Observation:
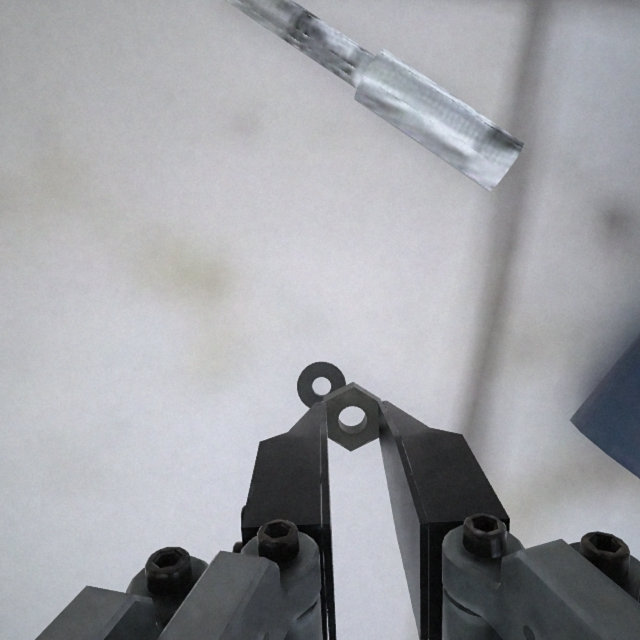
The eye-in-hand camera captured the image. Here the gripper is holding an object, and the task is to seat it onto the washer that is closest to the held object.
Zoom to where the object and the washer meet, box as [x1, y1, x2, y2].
[250, 320, 450, 520]
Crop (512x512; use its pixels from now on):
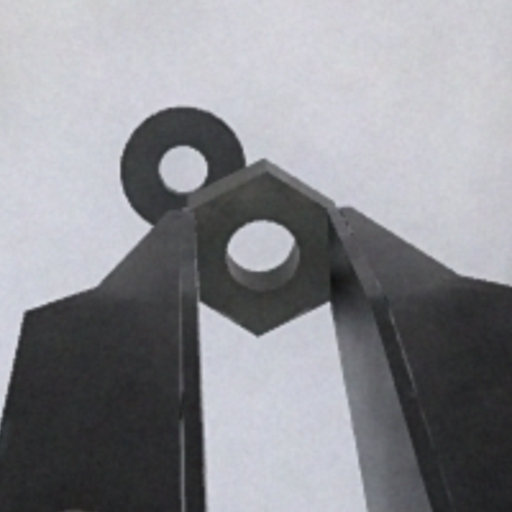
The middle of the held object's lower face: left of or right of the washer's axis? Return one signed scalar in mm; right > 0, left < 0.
8
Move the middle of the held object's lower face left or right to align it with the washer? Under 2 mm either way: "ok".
left
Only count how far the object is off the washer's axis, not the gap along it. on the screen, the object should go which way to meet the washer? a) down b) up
b
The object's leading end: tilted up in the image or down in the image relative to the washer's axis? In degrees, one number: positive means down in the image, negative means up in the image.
-10
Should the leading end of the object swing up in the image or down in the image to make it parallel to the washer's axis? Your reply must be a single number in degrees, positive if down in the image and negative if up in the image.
10
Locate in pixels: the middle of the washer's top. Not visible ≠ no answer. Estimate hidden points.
[183, 171]
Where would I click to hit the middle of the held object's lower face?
[258, 236]
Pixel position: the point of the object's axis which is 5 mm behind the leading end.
[262, 252]
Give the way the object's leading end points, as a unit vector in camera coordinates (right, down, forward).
[0.00, -0.15, 0.99]
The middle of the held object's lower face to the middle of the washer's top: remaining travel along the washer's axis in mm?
Hard to tell from nearly end-on: probably 0 to 12 mm. A look from the side would settle it.
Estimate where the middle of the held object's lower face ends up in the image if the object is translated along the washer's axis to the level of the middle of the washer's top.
[256, 227]
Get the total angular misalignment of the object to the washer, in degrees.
10°
